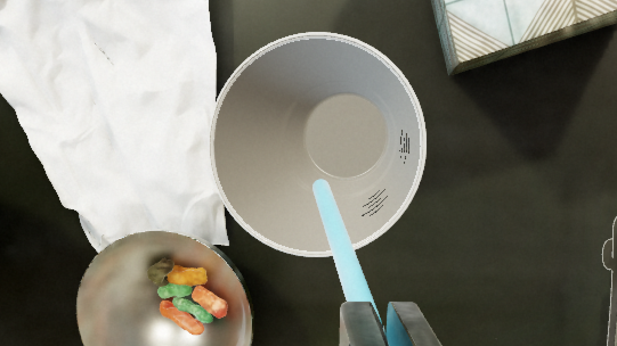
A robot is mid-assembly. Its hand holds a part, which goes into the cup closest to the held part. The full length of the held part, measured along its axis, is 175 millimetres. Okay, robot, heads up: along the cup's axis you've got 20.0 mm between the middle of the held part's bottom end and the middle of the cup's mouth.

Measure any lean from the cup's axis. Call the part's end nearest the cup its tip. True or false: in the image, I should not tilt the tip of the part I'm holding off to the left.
True
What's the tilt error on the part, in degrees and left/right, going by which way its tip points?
12.2° left
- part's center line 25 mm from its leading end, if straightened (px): [313, 192]
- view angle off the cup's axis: 7.6°
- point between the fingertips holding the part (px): [375, 339]
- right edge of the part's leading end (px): [329, 186]
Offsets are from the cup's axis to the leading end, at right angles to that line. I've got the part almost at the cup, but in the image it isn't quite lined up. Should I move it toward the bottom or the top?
top
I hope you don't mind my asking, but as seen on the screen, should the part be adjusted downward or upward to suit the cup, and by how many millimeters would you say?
Upward, 14.5 mm
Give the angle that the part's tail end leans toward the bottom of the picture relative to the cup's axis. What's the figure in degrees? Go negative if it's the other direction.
10.5
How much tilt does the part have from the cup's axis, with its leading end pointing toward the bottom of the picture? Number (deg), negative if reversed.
-10.5
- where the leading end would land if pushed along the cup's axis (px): [325, 182]
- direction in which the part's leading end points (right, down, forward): [-0.06, -0.45, 0.89]
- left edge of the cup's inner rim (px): [211, 148]
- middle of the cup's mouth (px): [314, 149]
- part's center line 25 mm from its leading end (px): [326, 204]
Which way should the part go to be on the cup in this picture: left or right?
left
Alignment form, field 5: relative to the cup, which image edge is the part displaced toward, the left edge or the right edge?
Right edge
